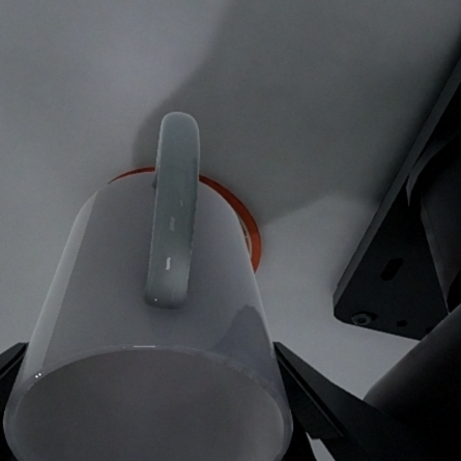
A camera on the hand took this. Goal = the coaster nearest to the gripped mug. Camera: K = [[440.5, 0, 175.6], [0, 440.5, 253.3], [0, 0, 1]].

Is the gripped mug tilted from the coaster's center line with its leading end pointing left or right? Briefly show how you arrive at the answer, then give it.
Leading end at [158, 247]
50 mm back along its center line: [154, 325]
If it were straight, that would be at [125, 334]
The difference has a component of 24.3 px right
At about 2.66 px/mm, that's 24.3 / 2.66 = 9.1 mm
Its back end leans asin(9.1 / 50) = 10° that way, so its leading end points left
Answer: left
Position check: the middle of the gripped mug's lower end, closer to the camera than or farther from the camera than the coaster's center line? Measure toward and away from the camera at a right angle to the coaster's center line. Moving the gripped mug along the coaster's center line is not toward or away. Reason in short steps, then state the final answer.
Leading end at [158, 247], coaster at [171, 245]
Gap along the axis ≈ 34.8 mm
Pushed straight on, it lands at [175, 203]
Its miss has a component of 40.6 px closer to the camera
Scale that way ≈ 1.38 px/mm
Offset = 40.6 / 1.38 = 29.4 mm
Answer: closer
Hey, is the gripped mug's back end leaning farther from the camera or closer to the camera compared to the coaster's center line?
closer
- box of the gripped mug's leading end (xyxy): [73, 170, 242, 309]
